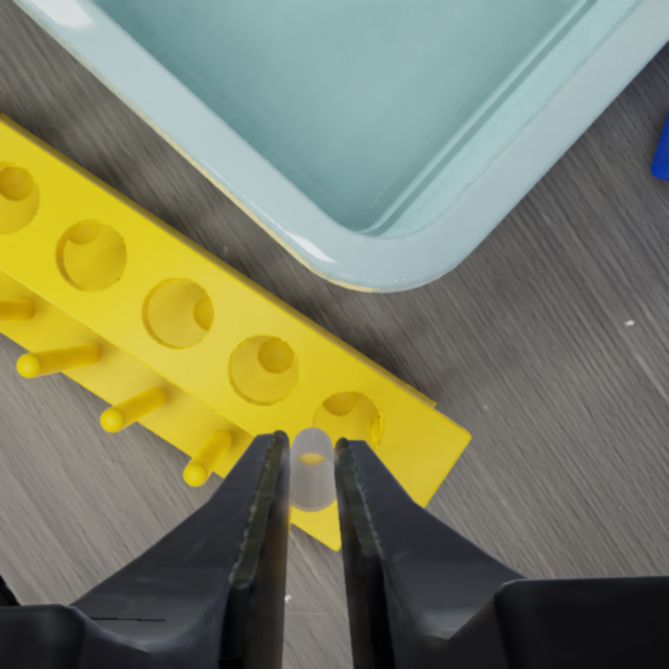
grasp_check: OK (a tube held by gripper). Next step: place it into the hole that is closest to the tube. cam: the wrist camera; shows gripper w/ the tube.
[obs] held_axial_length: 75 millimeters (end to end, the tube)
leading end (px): (312, 446)
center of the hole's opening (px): (348, 426)
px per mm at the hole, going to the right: 3.2
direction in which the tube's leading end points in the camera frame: [-0.03, 0.06, 1.00]

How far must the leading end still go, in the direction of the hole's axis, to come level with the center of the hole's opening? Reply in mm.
Unclear from nearly end-on: about 0 to 19 mm. A look from the side would settle it.
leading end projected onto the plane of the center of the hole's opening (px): (312, 437)

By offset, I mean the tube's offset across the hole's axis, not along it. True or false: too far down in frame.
True

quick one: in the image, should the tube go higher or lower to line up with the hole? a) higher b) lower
a

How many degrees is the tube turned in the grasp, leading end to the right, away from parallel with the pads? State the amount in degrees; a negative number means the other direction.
0

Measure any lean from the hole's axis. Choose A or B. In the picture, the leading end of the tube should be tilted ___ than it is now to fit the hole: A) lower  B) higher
B

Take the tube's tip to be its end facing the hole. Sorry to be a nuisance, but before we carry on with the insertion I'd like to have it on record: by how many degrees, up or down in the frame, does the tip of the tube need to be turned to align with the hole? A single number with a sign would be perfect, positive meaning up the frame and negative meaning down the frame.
+5°

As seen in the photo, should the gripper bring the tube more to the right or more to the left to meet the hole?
It should bring it more to the right.

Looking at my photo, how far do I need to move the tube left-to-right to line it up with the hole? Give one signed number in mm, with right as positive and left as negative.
+11 mm
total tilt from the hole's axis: 5°
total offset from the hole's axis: 12 mm
